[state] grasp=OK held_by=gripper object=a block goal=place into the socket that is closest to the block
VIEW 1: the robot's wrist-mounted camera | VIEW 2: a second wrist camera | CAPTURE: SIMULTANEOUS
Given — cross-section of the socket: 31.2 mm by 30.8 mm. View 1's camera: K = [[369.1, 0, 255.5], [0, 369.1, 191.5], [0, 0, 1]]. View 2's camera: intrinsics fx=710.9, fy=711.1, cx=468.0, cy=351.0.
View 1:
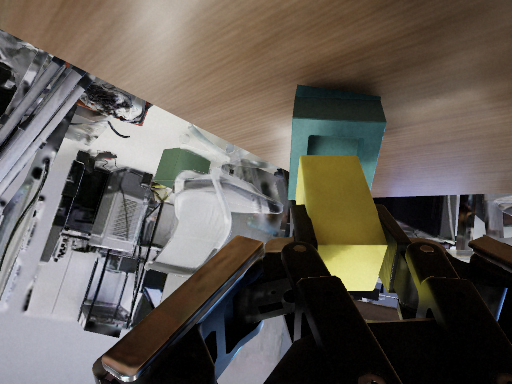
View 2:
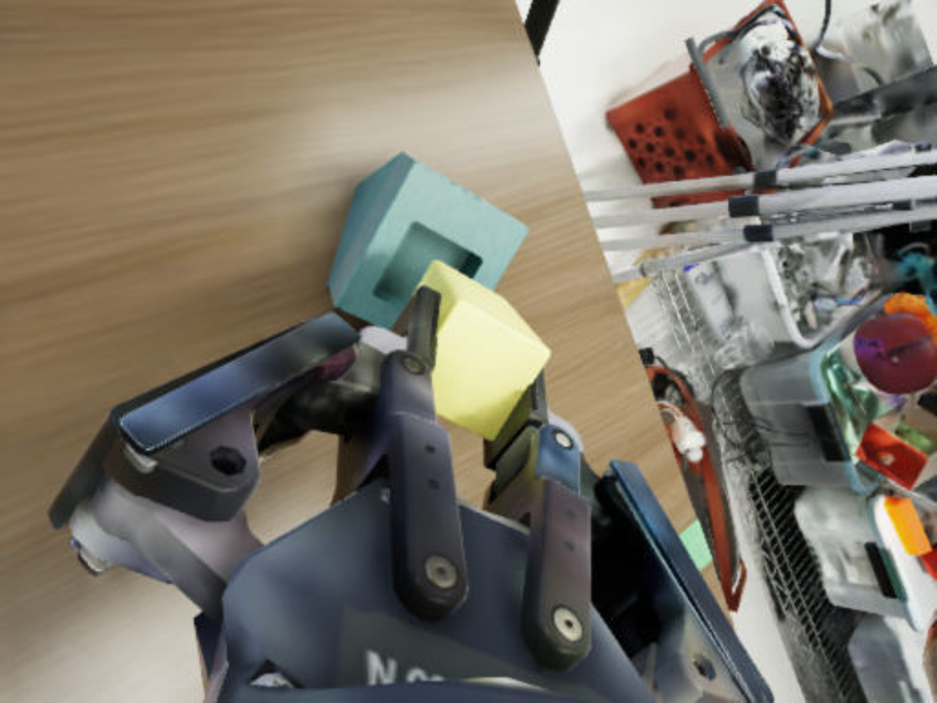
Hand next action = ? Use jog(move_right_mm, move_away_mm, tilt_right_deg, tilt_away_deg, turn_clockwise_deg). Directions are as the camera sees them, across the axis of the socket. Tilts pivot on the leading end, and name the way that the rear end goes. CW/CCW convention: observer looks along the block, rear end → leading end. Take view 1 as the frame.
jog(4.6, 5.7, -7, -2, -1)

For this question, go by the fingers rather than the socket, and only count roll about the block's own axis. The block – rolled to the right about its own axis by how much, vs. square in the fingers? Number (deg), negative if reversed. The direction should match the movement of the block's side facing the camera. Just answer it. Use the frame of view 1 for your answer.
+1
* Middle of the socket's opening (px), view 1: (333, 159)
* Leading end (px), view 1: (325, 178)
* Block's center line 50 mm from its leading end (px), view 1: (342, 252)
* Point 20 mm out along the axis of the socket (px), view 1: (334, 180)
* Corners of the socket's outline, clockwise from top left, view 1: (308, 134), (365, 138), (355, 182), (304, 179)
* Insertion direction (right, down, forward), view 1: [0.13, -0.63, 0.76]
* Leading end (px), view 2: (449, 316)
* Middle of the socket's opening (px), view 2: (428, 276)
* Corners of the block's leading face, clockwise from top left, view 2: (434, 257), (508, 300), (462, 372), (389, 333)
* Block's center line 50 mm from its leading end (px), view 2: (471, 362)
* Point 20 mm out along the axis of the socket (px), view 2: (440, 292)
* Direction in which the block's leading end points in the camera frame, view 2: [-0.15, -0.30, 0.94]
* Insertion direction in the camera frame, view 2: [-0.25, -0.37, 0.90]
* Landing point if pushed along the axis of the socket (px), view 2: (433, 294)
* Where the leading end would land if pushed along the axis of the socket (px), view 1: (324, 151)
